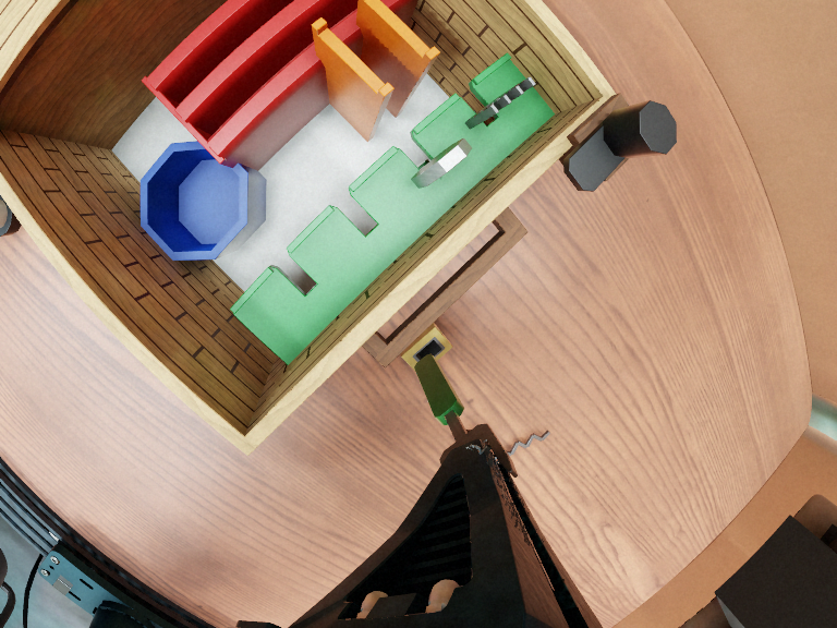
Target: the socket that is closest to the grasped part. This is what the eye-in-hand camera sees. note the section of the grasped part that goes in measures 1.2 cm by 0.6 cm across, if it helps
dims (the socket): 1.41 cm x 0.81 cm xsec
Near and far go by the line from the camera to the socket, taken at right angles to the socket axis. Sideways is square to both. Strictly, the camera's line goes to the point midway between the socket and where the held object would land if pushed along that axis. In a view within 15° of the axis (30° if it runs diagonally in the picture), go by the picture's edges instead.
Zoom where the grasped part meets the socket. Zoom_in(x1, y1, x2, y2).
zoom_in(350, 310, 460, 420)
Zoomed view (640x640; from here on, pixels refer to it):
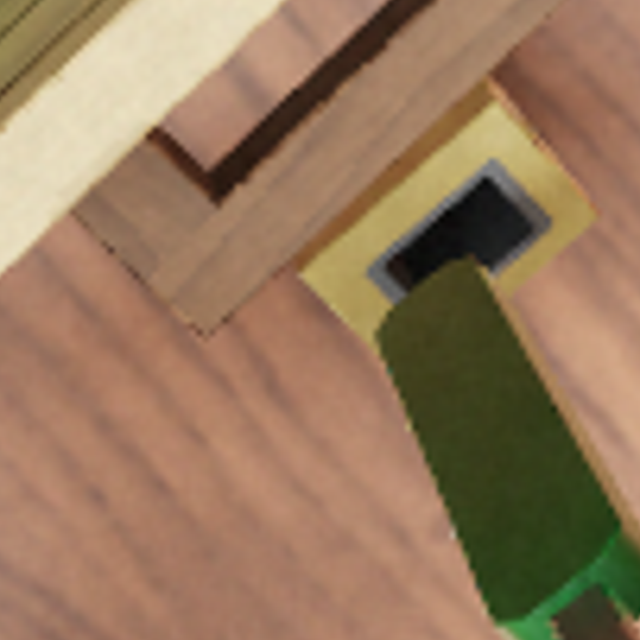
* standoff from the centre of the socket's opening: 15 mm
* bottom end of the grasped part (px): (436, 307)
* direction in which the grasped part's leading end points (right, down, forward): [-0.16, -0.24, 0.96]
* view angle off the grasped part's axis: 23°
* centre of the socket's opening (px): (459, 247)
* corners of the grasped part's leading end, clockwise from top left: (375, 318), (458, 251), (497, 296), (415, 362)
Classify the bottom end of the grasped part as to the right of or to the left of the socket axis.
left
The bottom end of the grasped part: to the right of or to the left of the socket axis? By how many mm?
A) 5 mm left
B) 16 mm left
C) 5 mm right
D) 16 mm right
A
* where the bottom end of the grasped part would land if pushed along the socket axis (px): (408, 253)
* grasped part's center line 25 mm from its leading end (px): (487, 411)
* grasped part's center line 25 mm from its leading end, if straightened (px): (492, 412)
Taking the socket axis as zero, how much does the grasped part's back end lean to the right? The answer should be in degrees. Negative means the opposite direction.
-1
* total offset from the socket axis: 5 mm
